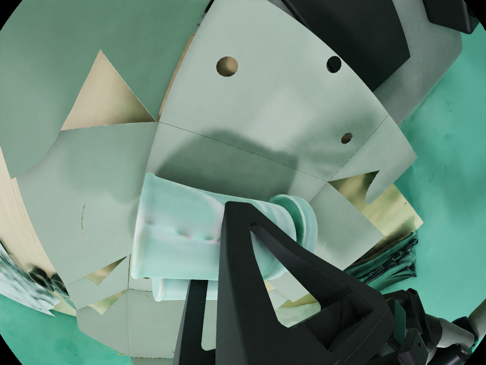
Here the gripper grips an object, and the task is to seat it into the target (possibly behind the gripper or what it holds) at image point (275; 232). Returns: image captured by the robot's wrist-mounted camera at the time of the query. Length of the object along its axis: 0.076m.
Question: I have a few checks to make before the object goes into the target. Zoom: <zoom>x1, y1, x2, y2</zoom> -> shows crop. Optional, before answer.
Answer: <zoom>110, 70, 390, 350</zoom>
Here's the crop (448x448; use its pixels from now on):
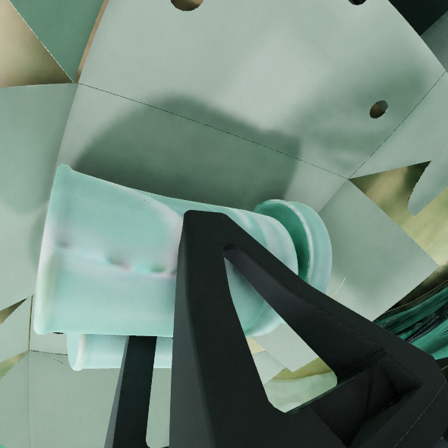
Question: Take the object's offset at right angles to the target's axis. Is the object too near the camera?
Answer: Yes
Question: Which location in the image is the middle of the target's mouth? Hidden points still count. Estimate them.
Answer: (265, 260)
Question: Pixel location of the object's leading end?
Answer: (254, 275)
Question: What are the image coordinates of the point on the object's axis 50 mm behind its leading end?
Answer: (125, 261)
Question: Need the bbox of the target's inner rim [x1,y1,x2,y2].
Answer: [231, 202, 308, 318]
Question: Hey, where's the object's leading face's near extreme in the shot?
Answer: (297, 279)
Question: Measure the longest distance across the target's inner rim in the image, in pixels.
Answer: 118 px
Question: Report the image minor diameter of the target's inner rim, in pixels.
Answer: 76 px
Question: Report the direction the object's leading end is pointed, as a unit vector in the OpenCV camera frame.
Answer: [0.86, 0.22, 0.46]
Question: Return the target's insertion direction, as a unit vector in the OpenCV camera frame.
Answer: [0.86, 0.22, 0.47]
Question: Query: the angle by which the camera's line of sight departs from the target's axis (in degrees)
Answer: 50 degrees
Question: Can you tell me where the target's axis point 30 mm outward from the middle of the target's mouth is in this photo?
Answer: (199, 253)
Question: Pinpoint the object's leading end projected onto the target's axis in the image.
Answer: (251, 259)
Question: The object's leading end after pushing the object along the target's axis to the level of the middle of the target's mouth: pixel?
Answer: (268, 276)
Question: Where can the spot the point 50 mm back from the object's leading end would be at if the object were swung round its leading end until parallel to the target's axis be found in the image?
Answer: (125, 262)
